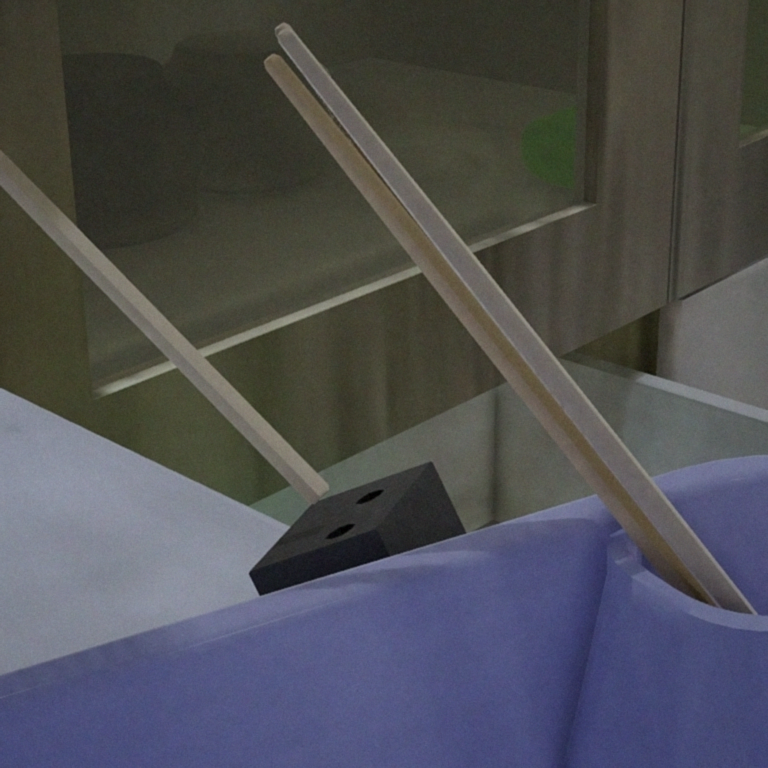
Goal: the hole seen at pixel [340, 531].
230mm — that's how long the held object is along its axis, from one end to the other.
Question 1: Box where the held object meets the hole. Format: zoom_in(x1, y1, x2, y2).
zoom_in(230, 420, 390, 580)
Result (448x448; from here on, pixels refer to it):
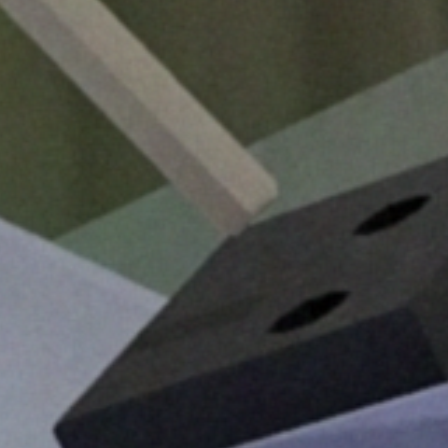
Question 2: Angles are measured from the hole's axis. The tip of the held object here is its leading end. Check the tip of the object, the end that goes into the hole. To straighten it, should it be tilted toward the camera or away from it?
Away from it
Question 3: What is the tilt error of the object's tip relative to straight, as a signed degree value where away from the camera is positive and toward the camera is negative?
-15°
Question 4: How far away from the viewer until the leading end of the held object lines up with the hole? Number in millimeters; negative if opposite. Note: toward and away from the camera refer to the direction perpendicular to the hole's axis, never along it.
-9
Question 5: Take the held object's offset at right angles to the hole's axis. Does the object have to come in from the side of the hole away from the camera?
Yes
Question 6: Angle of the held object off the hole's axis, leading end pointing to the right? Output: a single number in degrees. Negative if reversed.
+18
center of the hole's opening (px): (309, 311)
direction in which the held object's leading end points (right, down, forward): [0.70, 0.71, -0.06]
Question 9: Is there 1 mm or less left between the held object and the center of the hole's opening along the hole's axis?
no
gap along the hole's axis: 7 mm
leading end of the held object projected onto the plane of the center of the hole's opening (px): (293, 289)
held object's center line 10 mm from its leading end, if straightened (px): (205, 112)
